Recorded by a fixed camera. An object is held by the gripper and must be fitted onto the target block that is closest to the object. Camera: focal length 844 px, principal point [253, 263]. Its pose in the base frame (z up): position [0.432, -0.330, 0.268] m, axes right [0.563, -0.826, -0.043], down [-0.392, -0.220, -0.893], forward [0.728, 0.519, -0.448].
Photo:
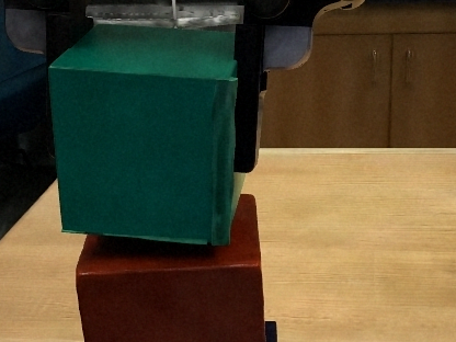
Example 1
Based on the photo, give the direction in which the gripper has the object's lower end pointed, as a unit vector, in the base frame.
[0.01, 0.09, -1.00]
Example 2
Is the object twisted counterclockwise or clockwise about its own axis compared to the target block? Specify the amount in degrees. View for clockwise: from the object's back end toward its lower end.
clockwise, 8 degrees
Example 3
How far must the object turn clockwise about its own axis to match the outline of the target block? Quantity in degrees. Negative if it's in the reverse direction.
-8
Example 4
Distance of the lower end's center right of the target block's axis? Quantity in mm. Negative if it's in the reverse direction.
-2.5
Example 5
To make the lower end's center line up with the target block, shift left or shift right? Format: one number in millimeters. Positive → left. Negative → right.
-2.5
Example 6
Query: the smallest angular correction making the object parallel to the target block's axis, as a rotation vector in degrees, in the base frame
[-5, 0, 0]
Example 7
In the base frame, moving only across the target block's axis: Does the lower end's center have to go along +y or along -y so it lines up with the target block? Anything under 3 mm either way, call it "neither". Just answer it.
neither
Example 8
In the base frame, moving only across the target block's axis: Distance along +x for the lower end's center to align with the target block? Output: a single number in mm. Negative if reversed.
+1.2
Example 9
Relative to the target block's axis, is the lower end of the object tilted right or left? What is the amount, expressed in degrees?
left, 4 degrees
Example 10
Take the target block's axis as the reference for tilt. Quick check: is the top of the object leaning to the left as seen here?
No.
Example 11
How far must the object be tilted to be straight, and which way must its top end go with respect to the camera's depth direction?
4 degrees, top end away from the camera
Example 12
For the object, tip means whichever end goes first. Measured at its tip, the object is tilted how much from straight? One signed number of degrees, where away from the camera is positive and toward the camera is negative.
+4°
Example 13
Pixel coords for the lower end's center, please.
[161, 204]
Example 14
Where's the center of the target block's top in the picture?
[172, 228]
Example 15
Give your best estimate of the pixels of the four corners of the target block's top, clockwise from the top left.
[97, 199], [256, 191], [262, 263], [71, 273]
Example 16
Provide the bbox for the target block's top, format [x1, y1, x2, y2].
[71, 191, 262, 273]
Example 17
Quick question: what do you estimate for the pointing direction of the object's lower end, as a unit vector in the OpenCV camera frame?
[-0.03, 0.87, 0.50]
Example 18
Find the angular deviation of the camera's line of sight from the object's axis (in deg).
64 degrees
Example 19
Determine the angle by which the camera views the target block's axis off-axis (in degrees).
66 degrees
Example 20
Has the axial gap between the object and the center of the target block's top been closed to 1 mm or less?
no
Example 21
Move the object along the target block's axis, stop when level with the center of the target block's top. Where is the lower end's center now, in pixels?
[163, 228]
